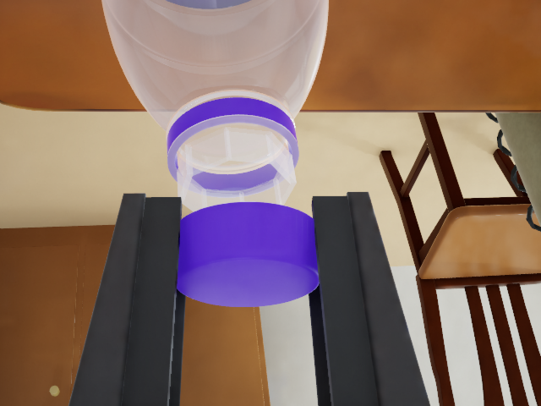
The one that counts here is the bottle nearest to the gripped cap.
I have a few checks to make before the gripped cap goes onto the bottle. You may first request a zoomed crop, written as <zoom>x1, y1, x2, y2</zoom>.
<zoom>110, 150, 350, 390</zoom>
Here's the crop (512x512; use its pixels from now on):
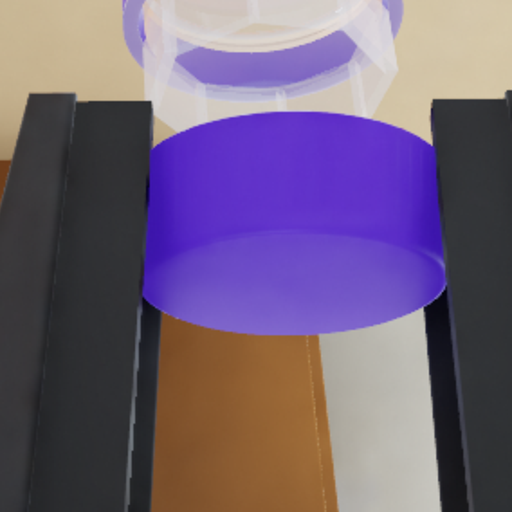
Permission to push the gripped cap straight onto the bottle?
No. Tilt the gripped cap's rear end 5 degrees right and 5 degrees towards the camera, pivoting on its leading end. Then push it straight on.
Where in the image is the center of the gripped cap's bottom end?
x=292, y=181
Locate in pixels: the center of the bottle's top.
x=271, y=89
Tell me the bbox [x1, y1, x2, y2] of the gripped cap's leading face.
[134, 109, 449, 240]
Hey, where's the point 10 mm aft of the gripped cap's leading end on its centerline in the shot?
x=293, y=272
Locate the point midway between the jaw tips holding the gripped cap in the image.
x=292, y=171
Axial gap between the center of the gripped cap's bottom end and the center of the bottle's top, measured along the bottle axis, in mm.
11 mm
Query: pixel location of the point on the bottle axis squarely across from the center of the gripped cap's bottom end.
x=280, y=178
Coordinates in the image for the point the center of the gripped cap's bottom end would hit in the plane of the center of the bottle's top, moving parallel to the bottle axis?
x=282, y=93
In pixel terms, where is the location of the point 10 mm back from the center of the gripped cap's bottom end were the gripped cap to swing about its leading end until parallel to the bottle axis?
x=301, y=267
